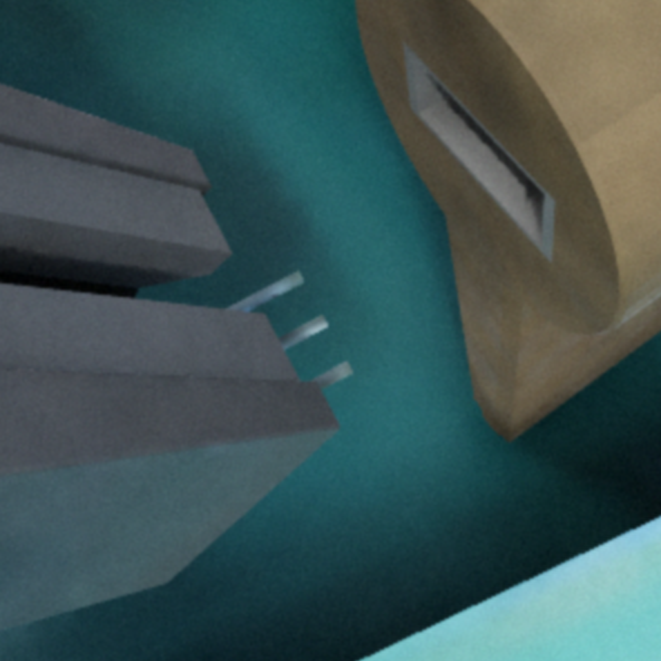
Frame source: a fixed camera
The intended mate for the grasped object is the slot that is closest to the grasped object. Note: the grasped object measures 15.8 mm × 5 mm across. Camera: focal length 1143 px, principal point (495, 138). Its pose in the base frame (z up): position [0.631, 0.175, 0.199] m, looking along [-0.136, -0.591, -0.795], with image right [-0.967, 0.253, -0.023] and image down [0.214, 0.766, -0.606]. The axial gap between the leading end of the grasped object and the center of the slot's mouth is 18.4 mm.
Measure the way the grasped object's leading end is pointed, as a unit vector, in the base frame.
[-0.96, -0.26, 0.06]
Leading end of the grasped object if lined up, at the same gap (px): (308, 254)
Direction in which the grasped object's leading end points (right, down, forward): [0.86, -0.44, 0.24]
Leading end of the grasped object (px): (325, 320)

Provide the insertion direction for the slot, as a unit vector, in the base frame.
[-0.92, -0.38, 0.00]

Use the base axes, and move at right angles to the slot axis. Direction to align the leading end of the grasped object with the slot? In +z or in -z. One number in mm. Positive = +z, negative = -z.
13.1
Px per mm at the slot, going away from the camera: 3.6
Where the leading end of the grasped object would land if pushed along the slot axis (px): (476, 222)

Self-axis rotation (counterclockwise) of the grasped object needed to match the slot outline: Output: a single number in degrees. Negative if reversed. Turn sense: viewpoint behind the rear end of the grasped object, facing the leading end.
4

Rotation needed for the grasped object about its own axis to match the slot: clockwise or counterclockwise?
Counterclockwise

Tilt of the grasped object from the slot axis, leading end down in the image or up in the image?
Down

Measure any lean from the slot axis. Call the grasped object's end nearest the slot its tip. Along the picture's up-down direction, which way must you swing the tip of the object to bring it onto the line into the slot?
Upward

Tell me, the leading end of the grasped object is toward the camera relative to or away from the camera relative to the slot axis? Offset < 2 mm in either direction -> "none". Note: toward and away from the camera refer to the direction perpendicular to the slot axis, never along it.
Away
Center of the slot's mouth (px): (476, 150)

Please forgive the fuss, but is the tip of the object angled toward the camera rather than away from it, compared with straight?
Yes

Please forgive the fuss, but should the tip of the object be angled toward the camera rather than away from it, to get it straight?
No
